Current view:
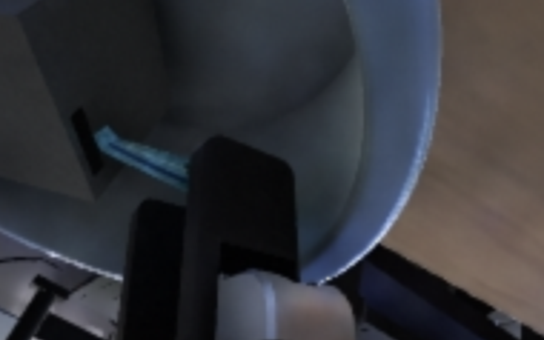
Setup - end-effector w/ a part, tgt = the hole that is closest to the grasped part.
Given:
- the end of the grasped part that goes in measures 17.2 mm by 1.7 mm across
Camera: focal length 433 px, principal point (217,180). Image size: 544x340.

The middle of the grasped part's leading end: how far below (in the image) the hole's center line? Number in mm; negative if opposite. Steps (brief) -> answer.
Leading end at (95,136), hole at (88,143)
Gap along the axis ≈ 2.8 mm
Pushed straight in, it lands at (86,135)
Its miss has a component of 7.9 px up in the image
Scale that way ≈ 3.85 px/mm
Offset = 7.9 / 3.85 = 2.1 mm
=> -2.1
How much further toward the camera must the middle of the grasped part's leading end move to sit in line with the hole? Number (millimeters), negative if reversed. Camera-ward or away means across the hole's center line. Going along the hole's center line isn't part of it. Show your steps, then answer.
Leading end at (95,136), hole at (88,143)
Gap along the axis ≈ 2.8 mm
Pushed straight in, it lands at (86,135)
Its miss has a component of 3.3 px toward the camera
Scale that way ≈ 2.39 px/mm
Offset = 3.3 / 2.39 = 1.4 mm
=> -1.4
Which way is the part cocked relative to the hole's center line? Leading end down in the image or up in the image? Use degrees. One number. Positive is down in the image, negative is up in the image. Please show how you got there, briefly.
Leading end at (95,136)
50 mm back along its center line: (275,213)
If it were straight, that would be at (286,177)
The difference has a component of 38.1 px down in the image
At about 4.54 px/mm, that's 38.1 / 4.54 = 8.4 mm
Its rear end leans asin(8.4 / 50) = 10° that way, so its leading end points up in the image
=> -10
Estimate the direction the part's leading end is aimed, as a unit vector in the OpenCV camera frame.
[-0.88, -0.37, 0.30]
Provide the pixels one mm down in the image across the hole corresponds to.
3.8
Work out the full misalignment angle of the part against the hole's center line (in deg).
10
